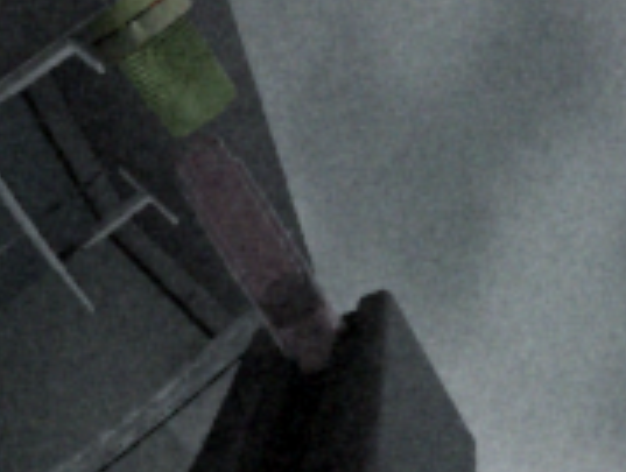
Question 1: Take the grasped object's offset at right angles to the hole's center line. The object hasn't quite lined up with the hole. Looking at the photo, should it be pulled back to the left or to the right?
It should be pulled back to the right.

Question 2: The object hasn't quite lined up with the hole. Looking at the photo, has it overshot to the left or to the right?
It has overshot to the left.

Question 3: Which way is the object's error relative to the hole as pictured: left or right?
Left

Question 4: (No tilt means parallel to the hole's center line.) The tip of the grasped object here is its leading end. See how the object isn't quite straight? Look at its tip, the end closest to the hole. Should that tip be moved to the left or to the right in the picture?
Left
